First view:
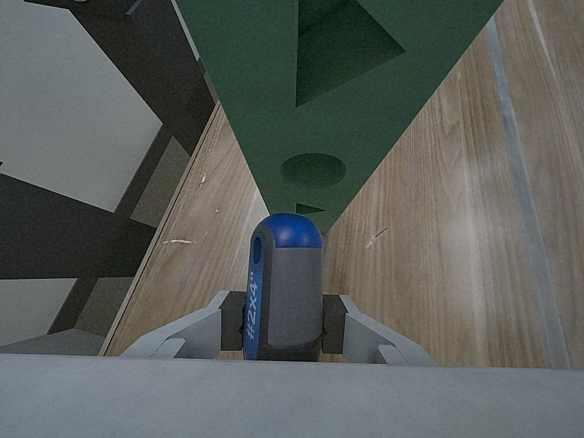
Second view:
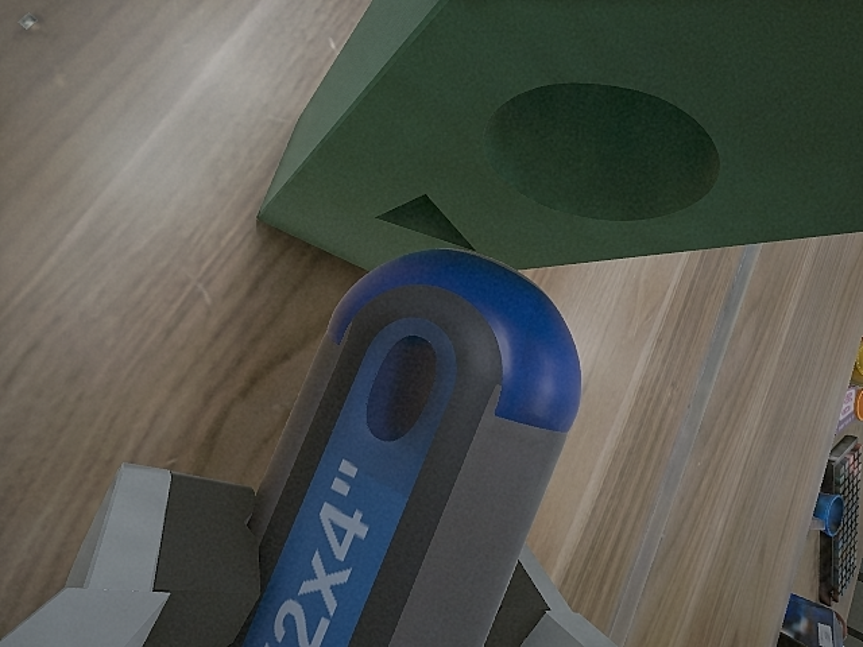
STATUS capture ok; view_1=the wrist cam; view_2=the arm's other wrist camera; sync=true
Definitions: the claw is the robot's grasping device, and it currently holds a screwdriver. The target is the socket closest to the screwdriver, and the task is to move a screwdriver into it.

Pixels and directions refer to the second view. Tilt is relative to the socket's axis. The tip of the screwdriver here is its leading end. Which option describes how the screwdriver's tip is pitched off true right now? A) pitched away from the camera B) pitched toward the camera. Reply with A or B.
B
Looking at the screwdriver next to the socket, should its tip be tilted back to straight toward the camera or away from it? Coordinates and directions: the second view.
Its tip should be tilted back away from the camera.
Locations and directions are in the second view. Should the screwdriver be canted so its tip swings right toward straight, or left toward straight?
Left
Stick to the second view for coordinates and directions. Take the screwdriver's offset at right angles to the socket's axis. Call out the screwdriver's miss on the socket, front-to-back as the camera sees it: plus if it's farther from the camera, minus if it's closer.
-7 mm
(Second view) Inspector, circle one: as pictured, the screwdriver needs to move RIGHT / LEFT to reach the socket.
Right
